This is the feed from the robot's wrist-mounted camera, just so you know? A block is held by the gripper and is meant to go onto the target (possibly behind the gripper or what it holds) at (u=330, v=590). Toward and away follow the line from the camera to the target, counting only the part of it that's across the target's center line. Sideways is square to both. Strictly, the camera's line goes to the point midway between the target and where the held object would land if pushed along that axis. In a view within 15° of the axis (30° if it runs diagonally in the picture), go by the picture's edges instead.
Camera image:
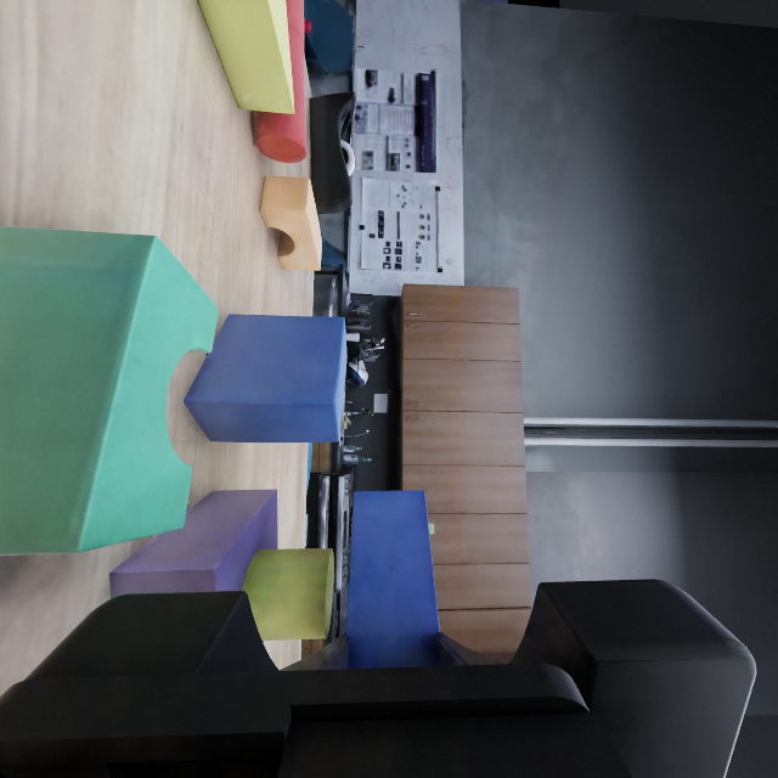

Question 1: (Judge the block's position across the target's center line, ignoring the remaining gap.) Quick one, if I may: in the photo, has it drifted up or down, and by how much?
Down, 1 mm
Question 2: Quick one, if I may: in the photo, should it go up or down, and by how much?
Up, 1 mm
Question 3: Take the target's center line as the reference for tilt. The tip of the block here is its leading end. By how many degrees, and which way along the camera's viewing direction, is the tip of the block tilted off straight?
3° away from the camera
